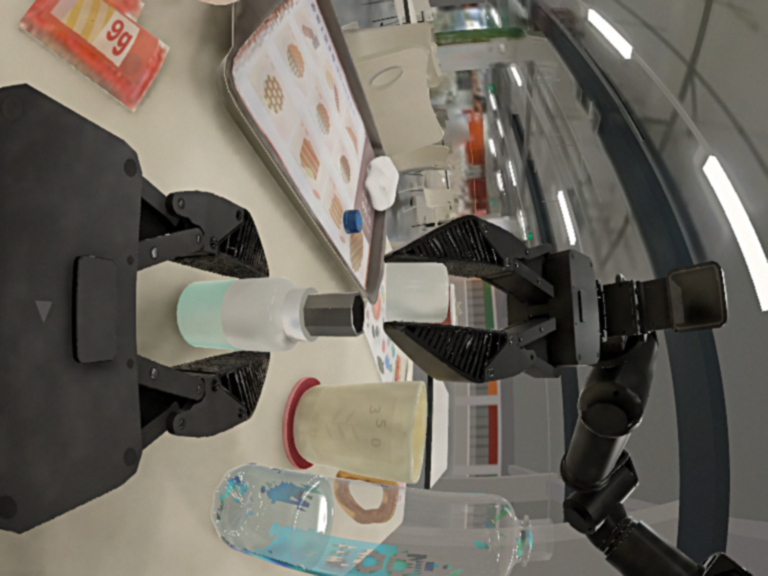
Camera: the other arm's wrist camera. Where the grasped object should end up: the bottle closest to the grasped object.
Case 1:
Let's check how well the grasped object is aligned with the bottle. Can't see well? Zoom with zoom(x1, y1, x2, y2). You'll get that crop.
zoom(280, 200, 440, 360)
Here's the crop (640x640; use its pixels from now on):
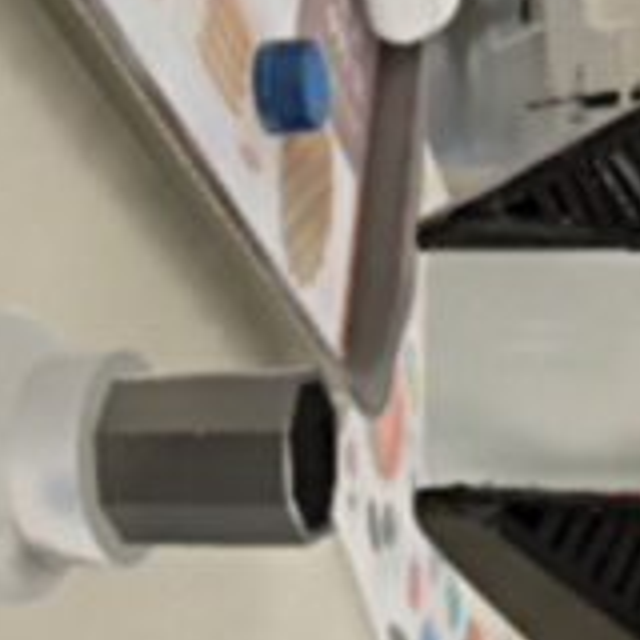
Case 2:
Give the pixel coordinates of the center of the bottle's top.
[314, 456]
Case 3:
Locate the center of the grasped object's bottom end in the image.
[427, 370]
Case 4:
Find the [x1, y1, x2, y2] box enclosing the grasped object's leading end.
[424, 251, 429, 490]
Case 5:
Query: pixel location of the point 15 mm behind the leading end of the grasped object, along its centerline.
[559, 370]
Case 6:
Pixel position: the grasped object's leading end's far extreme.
[429, 373]
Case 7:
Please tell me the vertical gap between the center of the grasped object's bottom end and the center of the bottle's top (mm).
14.8 mm
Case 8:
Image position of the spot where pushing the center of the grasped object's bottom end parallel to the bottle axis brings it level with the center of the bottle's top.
[303, 374]
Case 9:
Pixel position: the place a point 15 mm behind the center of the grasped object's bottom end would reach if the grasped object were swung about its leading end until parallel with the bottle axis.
[558, 365]
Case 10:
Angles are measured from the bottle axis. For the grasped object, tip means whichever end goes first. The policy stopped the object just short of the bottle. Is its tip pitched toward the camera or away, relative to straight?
Its tip is pitched toward the camera.
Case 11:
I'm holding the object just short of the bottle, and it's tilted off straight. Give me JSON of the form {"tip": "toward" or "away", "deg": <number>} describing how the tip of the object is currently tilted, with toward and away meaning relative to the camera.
{"tip": "toward", "deg": 13}
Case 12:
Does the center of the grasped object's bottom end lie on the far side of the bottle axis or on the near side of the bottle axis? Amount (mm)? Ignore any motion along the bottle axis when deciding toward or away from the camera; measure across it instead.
Near side, 3.3 mm
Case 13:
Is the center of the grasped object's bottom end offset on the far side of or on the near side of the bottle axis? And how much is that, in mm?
Near side, 3.3 mm
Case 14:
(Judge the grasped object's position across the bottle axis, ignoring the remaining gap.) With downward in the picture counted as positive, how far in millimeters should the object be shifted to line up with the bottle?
+9.6 mm
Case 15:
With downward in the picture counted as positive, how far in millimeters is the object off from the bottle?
-9.6 mm
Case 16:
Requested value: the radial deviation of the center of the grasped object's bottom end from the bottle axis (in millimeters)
10.2 mm
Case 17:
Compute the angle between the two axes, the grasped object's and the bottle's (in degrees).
13 deg
